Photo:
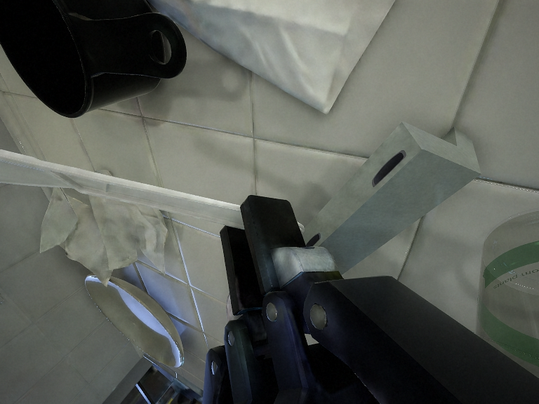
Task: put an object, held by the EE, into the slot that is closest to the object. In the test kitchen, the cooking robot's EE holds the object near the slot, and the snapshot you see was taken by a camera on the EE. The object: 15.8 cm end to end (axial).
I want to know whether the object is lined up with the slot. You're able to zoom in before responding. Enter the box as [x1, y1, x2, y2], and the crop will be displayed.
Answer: [160, 130, 370, 340]
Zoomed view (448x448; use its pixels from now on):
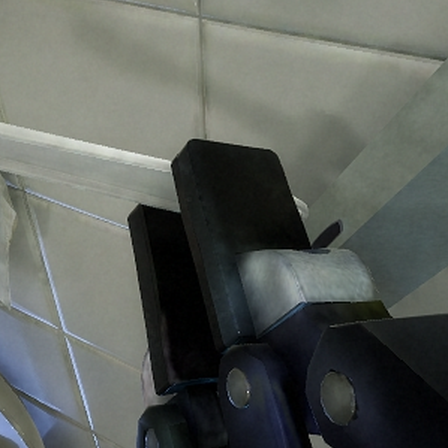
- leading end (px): (305, 215)
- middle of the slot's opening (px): (322, 241)
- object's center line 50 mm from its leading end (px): (87, 168)
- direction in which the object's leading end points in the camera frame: [0.85, 0.23, 0.48]
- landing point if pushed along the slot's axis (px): (338, 223)
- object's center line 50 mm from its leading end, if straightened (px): (80, 167)
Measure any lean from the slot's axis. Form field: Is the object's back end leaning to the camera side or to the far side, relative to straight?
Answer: The back end leans 7° to the camera side.
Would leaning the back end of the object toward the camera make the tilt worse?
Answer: Yes
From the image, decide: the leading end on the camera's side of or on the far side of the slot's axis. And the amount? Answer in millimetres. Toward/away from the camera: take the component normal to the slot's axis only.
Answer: camera's side, 5.4 mm
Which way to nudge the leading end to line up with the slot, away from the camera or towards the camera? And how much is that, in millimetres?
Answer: away, 5.4 mm
